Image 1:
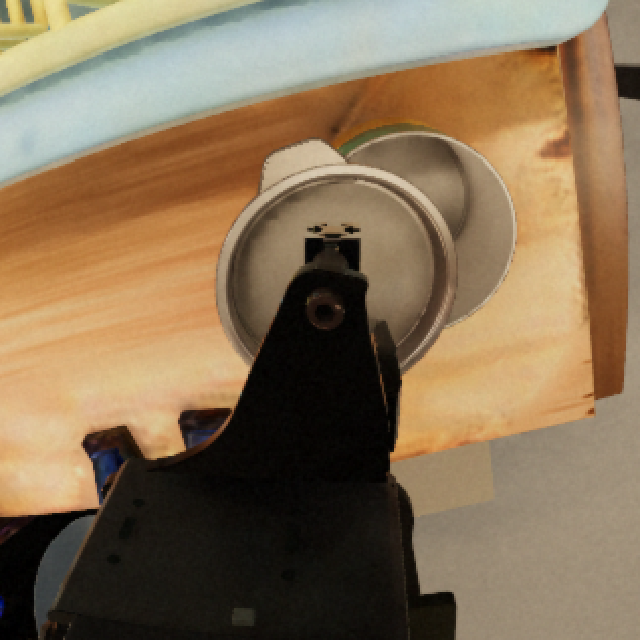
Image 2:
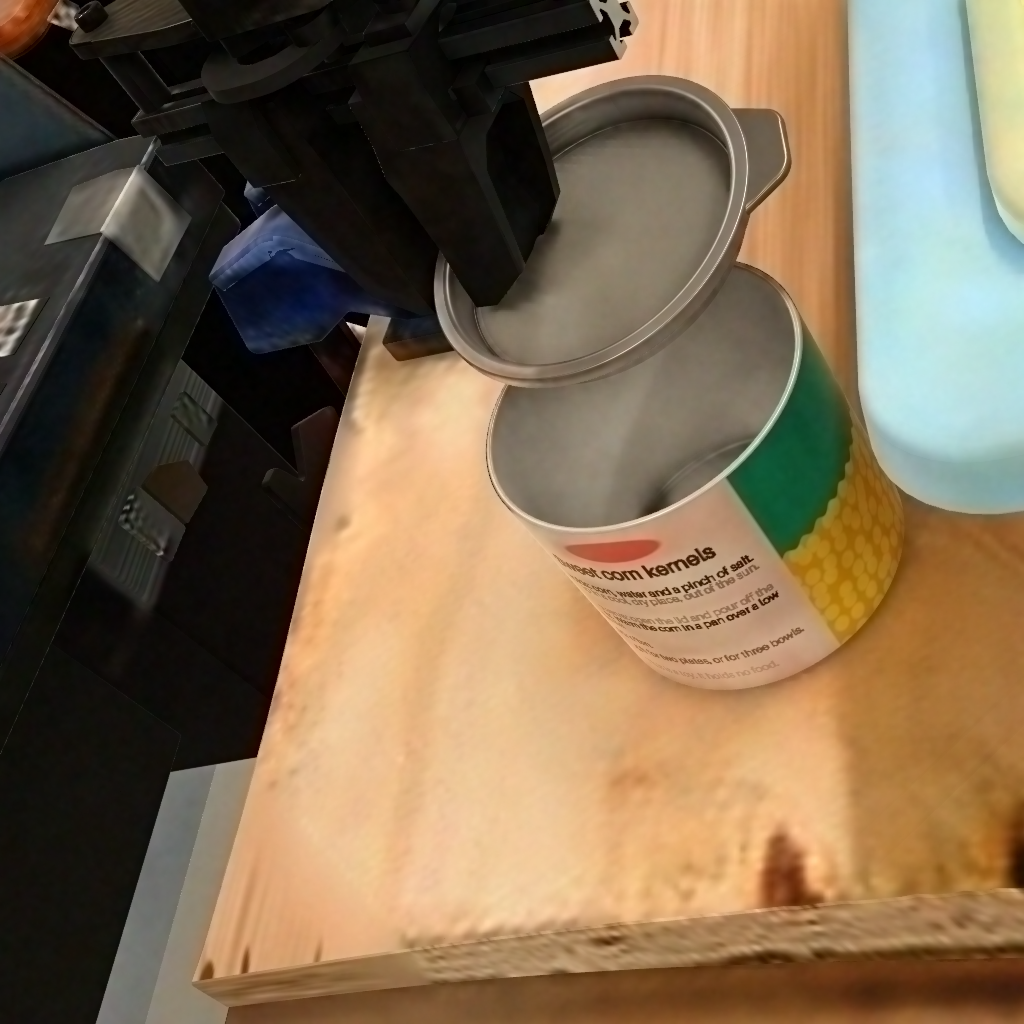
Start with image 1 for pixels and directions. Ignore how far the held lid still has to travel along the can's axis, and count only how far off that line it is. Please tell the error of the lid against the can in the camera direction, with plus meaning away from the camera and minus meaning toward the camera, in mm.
+0.6 mm
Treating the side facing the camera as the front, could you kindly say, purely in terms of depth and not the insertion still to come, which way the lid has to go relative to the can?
Toward the front
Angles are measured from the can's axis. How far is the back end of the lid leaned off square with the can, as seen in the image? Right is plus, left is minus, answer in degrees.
9.8°
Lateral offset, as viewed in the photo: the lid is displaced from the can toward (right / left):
Left
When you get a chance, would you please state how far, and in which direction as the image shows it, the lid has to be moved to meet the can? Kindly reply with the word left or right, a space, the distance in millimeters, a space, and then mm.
right 23.2 mm
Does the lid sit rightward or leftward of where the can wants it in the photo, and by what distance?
Leftward, 23.2 mm
